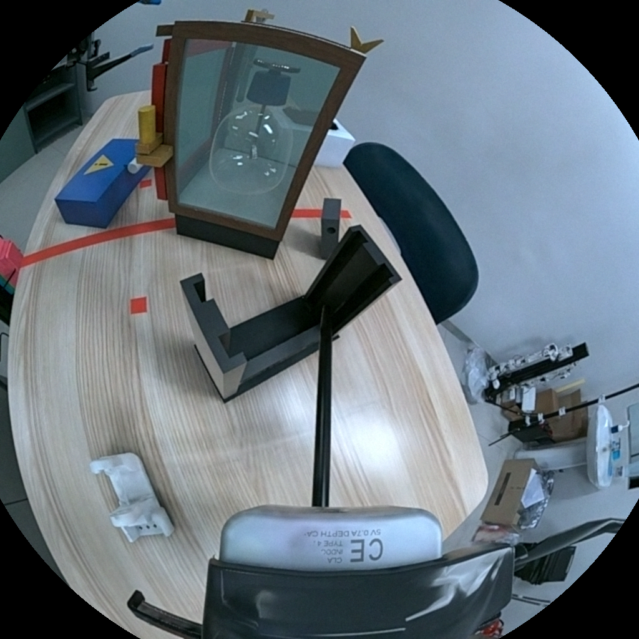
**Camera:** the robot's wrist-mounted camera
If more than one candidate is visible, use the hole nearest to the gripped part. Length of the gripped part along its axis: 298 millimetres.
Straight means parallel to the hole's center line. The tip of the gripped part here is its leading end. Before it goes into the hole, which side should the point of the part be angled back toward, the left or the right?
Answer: It should be angled back toward the right.
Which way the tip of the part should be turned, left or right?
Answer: It should be turned to the right.
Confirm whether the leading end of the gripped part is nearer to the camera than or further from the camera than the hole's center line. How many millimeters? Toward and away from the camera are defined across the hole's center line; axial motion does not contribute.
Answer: 5.6 mm further
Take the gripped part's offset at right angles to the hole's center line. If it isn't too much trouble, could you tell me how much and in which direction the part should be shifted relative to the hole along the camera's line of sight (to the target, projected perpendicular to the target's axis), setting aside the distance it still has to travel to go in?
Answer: 5.6 mm toward the camera
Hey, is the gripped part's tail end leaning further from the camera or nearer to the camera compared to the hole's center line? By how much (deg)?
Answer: 14° nearer
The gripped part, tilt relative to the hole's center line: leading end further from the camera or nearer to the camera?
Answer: Further
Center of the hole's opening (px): (331, 230)
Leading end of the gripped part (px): (326, 305)
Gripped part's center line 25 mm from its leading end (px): (326, 325)
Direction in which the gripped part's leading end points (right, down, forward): [0.04, -0.76, 0.65]
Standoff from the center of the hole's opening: 101.7 mm
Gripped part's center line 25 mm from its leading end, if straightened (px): (324, 328)
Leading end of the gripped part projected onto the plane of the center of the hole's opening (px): (334, 234)
